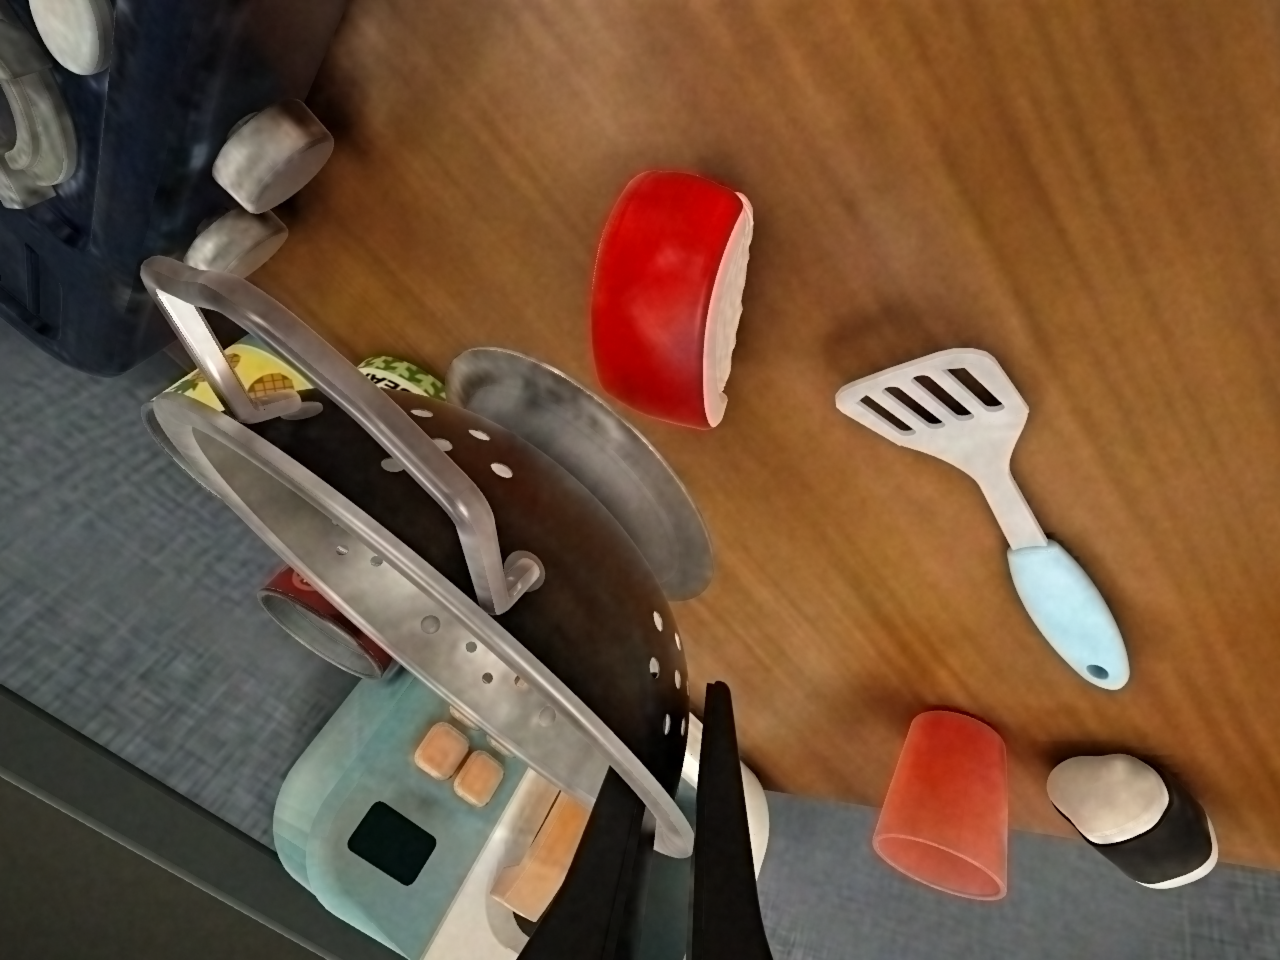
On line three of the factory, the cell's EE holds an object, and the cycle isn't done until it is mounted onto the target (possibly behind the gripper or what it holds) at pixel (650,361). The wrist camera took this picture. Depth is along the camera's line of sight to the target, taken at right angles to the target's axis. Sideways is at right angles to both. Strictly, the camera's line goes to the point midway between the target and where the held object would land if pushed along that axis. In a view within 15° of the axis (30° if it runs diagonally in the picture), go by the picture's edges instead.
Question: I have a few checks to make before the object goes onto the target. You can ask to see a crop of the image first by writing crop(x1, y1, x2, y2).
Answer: crop(220, 110, 840, 730)
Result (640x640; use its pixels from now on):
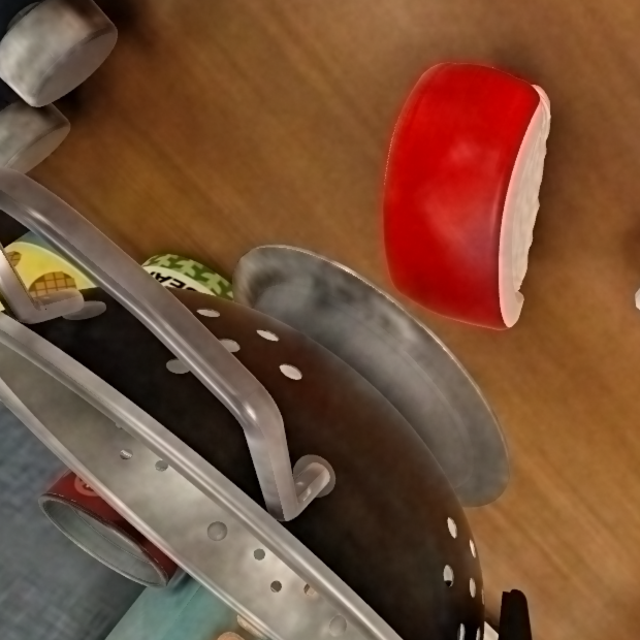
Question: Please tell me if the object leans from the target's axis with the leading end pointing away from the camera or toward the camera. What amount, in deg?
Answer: Toward, 9 deg
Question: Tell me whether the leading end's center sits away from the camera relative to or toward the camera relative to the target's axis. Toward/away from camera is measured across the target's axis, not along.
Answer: Away
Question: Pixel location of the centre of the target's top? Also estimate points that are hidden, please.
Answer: (444, 259)
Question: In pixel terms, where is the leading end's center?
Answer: (365, 386)
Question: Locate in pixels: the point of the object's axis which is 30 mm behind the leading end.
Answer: (246, 517)
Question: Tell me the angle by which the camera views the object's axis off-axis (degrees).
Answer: 66 deg
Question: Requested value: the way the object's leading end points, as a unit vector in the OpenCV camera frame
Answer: [0.57, -0.68, 0.47]
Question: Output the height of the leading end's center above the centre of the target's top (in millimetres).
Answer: 34.1 mm
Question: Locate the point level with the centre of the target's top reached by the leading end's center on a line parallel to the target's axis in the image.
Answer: (445, 274)
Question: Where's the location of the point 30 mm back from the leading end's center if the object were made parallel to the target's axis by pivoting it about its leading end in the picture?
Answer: (268, 523)
